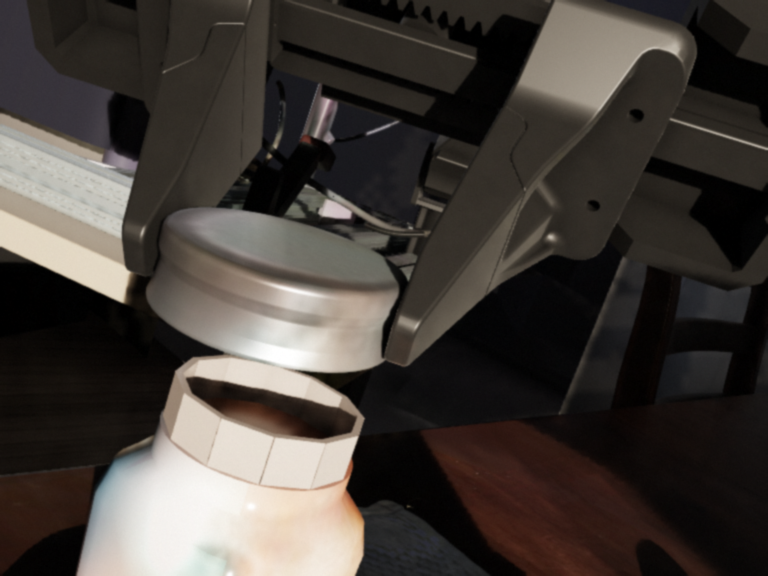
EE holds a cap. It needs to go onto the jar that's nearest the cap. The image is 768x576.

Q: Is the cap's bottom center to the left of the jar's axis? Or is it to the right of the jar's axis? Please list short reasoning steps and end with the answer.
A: Bottom at x=271, y=317, jar at x=272, y=395
Gap along the axis ≈ 16.7 mm
Pushed straight on, it lands at x=244, y=405
Its miss has a component of 24.0 px to the left
Scale that way ≈ 5.6 px/mm
Offset = 24.0 / 5.6 = 4.3 mm
Final answer: left

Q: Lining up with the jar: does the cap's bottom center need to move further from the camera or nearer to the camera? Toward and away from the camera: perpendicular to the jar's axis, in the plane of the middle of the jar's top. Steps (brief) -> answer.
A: Bottom at x=271, y=317, jar at x=272, y=395
Gap along the axis ≈ 16.7 mm
Pushed straight on, it lands at x=244, y=405
Its miss has a component of 18.1 px nearer to the camera
Scale that way ≈ 2.08 px/mm
Offset = 18.1 / 2.08 = 8.7 mm
Final answer: further

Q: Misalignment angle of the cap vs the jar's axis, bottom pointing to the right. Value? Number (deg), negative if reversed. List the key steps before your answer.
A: Bottom at x=271, y=317
10 mm back along its center line: x=286, y=262
If it were straight, that would be at x=289, y=262
The difference has a component of 2.5 px to the left
At about 6.02 px/mm, that's 2.5 / 6.02 = 0.4 mm
Its top leans asin(0.4 / 10) = 2° that way, so its bottom points to the right
Final answer: 2
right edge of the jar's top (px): x=364, y=422
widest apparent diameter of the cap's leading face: 253 px
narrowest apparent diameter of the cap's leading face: 84 px
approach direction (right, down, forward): [-0.32, 0.93, 0.20]
